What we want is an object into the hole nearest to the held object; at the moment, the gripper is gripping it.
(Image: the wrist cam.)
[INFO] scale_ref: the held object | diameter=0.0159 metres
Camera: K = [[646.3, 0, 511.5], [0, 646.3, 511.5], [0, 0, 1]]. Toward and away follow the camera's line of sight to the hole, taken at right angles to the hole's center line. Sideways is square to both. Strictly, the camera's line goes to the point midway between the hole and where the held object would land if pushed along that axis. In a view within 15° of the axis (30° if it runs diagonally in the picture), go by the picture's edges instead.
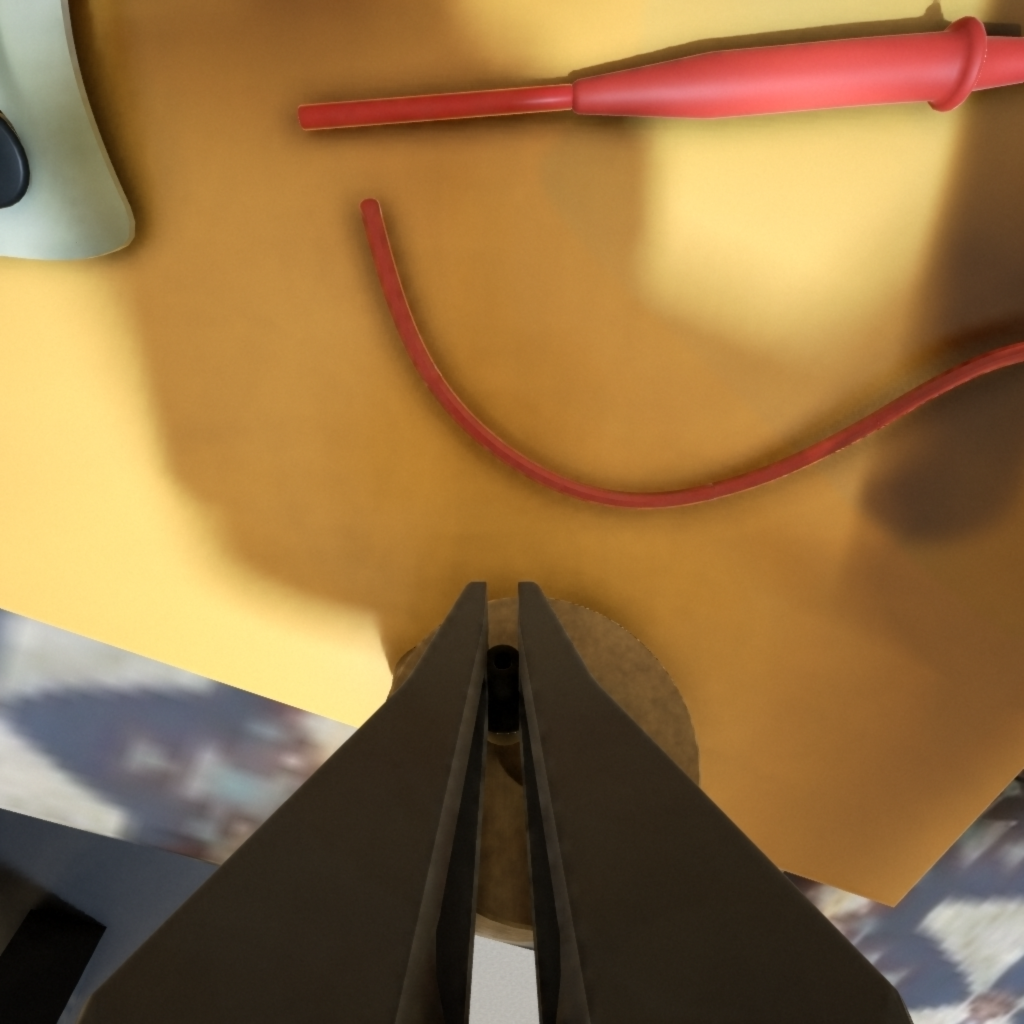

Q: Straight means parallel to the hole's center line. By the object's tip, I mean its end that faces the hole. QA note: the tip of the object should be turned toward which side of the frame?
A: Left

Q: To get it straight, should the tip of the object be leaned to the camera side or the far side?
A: Lean it 2° to the far side.

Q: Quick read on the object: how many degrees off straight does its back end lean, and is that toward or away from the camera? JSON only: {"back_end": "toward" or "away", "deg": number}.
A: {"back_end": "away", "deg": 2}

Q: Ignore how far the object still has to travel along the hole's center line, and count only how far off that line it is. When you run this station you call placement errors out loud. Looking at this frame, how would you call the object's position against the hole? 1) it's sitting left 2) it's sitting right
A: 1

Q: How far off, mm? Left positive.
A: 8.2 mm
